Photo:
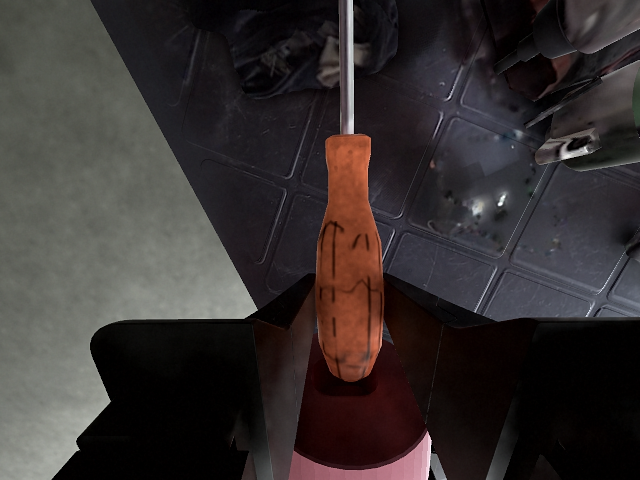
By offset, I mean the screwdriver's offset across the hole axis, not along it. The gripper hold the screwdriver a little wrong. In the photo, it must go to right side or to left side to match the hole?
Left side
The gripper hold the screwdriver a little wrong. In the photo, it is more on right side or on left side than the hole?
Right side
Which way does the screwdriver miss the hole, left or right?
right
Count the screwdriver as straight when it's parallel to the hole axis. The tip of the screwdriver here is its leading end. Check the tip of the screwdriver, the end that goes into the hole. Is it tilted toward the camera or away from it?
Toward the camera
